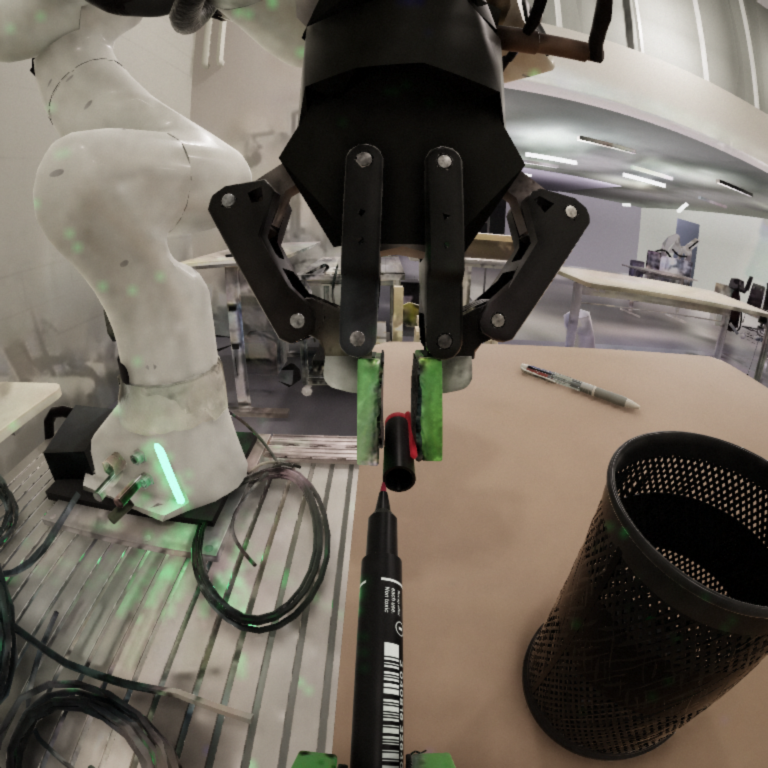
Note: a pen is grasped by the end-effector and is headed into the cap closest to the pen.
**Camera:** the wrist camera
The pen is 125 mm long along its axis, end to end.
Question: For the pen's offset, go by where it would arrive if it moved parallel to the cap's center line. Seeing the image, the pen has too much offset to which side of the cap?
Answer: The left

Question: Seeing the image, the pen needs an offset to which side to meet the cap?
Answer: The right

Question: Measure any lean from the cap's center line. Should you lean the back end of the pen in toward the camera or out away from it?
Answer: toward

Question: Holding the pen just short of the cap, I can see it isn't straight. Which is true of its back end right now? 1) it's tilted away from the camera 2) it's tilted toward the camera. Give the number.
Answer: 1
